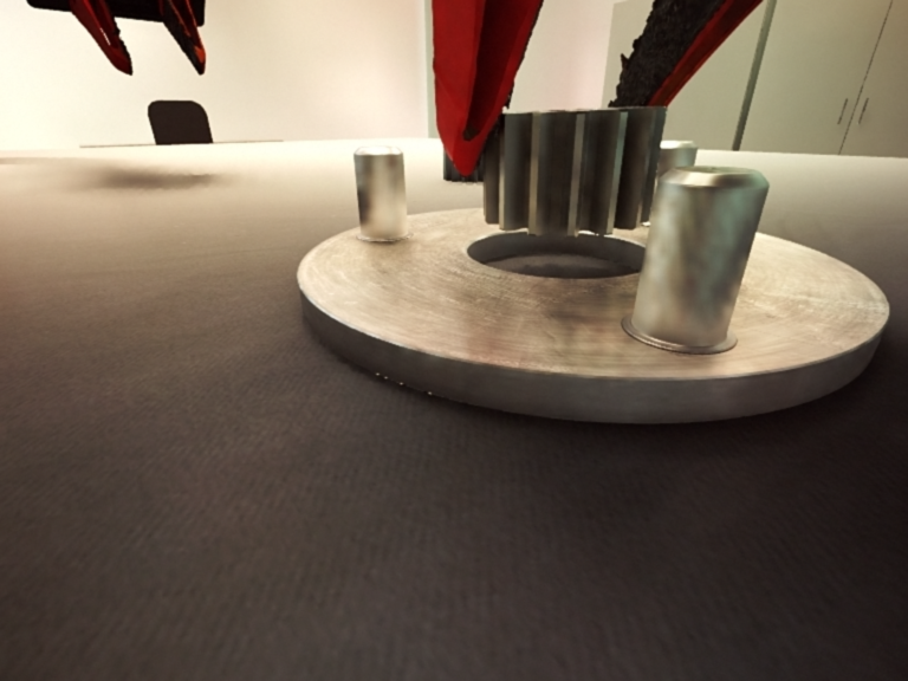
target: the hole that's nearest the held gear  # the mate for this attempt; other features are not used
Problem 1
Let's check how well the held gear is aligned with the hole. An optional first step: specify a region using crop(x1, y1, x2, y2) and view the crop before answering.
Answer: crop(420, 50, 730, 360)
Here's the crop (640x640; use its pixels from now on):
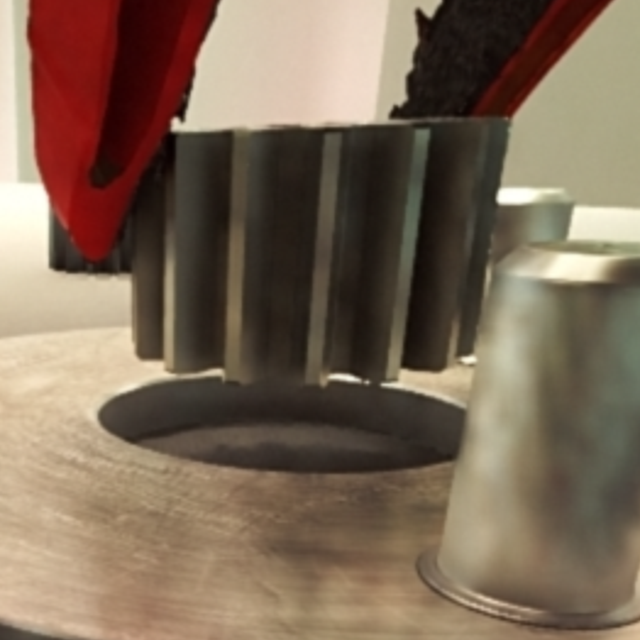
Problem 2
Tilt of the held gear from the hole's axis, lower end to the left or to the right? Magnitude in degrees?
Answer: 1 degree right
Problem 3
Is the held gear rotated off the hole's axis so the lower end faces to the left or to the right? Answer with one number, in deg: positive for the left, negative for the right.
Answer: -1
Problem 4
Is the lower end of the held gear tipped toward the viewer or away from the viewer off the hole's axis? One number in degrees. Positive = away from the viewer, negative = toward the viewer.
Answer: 2
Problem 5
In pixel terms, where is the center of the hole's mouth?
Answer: (286, 412)
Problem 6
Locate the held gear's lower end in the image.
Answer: (295, 345)
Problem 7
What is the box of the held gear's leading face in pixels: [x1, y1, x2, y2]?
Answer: [132, 314, 472, 389]
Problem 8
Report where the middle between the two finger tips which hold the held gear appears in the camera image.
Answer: (271, 225)
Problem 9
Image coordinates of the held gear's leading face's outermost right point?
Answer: (471, 347)
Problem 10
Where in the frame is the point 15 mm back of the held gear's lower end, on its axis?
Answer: (304, 220)
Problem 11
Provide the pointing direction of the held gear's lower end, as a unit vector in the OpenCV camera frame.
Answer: [0.04, 0.89, 0.46]
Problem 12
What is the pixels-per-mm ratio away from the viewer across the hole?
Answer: 1.9
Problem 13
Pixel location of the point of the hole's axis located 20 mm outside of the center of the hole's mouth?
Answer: (302, 252)
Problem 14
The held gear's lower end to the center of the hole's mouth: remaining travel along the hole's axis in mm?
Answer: 8.7 mm
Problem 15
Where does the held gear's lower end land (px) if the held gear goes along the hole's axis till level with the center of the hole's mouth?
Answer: (289, 412)
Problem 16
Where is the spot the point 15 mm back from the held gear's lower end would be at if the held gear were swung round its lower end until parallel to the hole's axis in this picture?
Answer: (308, 220)
